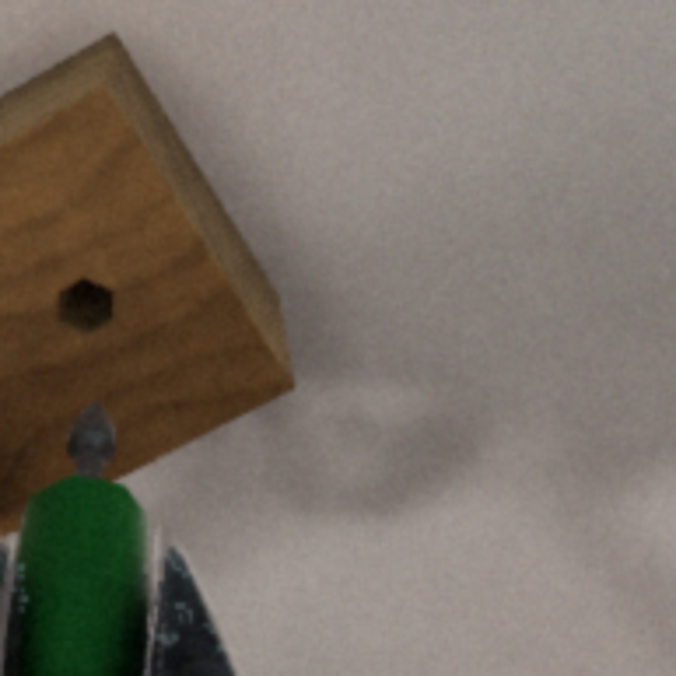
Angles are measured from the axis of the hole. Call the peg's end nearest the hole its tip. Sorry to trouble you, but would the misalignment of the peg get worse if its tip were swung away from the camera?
No

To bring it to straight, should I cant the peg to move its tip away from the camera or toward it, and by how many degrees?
Tip away from the camera, 7°

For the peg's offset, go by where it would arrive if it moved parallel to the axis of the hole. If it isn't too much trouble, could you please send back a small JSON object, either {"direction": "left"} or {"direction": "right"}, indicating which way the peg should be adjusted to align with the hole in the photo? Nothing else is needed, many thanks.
{"direction": "left"}
